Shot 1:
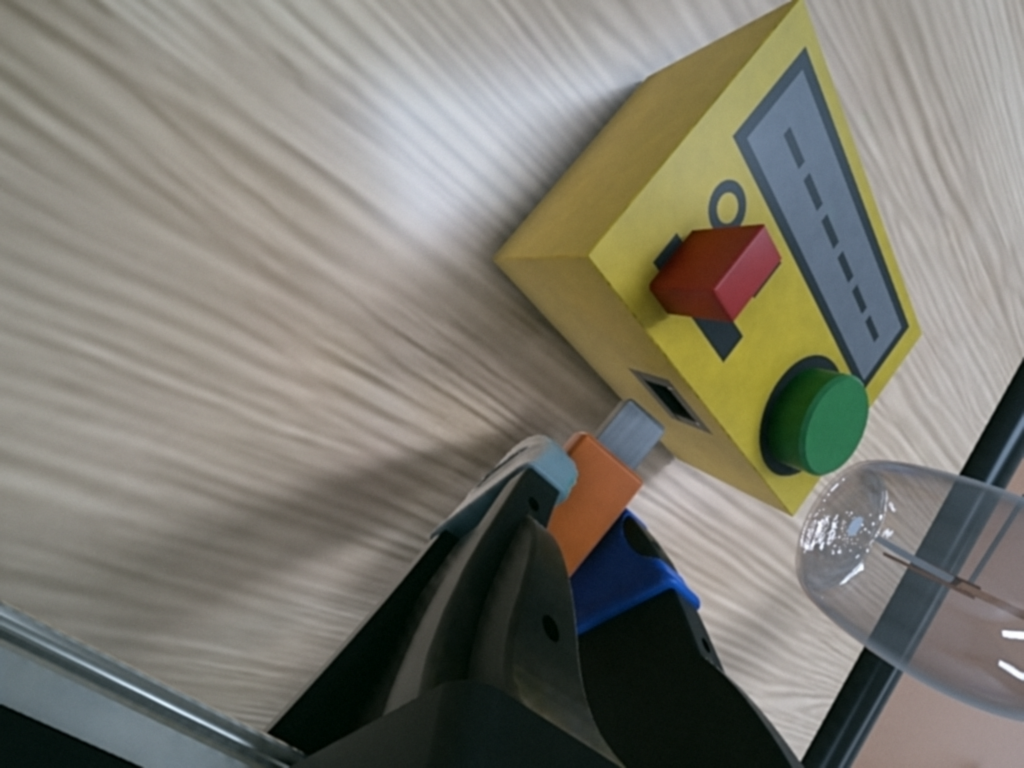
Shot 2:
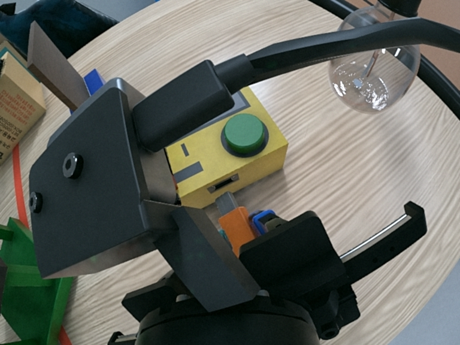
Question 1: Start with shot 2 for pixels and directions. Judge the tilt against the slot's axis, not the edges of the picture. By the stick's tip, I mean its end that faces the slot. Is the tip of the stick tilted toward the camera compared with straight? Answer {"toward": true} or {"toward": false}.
{"toward": true}
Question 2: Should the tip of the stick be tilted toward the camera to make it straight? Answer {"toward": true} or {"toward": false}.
{"toward": false}
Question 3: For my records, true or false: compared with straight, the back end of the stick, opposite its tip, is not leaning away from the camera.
False
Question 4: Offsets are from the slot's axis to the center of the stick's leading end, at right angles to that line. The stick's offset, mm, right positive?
-4.2 mm
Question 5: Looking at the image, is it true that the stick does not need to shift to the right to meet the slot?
No
